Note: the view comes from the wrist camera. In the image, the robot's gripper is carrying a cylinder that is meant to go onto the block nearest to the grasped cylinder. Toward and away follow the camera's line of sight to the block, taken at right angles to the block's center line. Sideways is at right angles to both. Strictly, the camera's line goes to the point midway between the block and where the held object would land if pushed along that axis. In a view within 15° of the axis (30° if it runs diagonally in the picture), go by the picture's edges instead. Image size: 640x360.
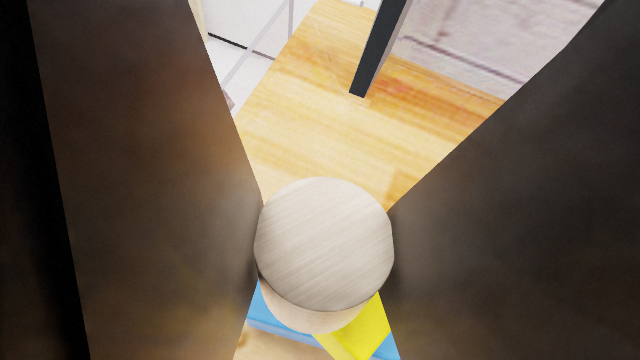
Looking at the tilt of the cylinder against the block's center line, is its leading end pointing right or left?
right
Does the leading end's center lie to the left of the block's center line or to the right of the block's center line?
left
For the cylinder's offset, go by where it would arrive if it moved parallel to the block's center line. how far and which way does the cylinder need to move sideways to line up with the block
10.6 mm right
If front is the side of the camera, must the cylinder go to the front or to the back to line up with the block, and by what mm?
To the back, 6.6 mm.
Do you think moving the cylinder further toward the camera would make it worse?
Yes
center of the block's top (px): [355, 281]
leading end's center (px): [315, 276]
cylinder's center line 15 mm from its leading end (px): [319, 258]
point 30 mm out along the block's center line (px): [380, 249]
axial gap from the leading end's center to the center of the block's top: 5.9 mm
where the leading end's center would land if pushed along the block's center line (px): [313, 281]
